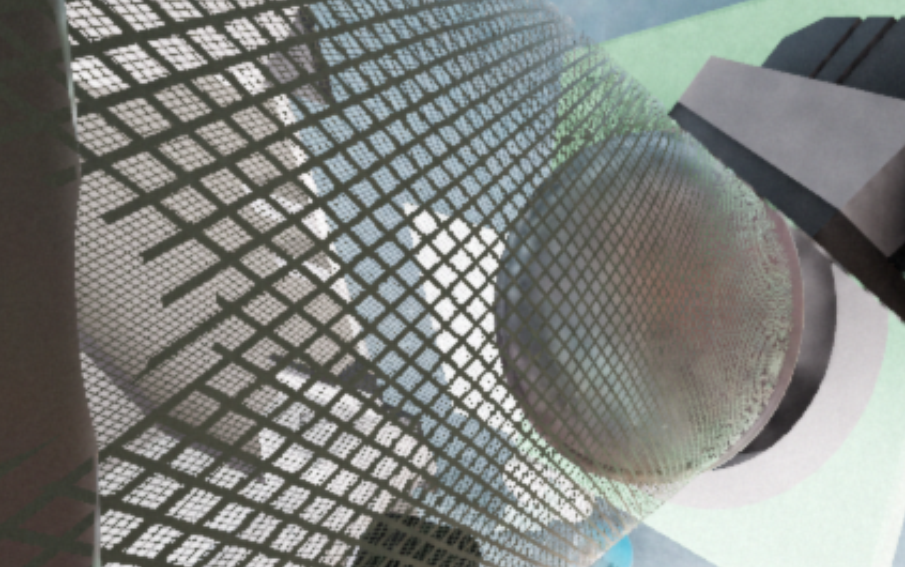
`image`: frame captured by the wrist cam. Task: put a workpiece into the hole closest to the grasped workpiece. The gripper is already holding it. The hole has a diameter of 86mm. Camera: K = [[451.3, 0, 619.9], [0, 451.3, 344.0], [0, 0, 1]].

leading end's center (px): [623, 312]
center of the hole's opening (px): [672, 317]
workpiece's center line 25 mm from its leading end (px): [559, 310]
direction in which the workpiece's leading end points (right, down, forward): [0.51, -0.05, 0.86]
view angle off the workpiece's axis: 30 degrees
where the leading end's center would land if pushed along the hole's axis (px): [670, 314]
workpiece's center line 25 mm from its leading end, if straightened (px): [545, 308]
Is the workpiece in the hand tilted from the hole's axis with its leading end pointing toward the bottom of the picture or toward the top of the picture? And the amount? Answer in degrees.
1 degree up
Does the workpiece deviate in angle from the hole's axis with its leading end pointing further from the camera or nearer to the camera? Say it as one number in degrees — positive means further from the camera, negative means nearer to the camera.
9
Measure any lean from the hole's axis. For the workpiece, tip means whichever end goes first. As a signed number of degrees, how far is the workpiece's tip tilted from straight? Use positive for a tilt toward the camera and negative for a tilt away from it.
-9°
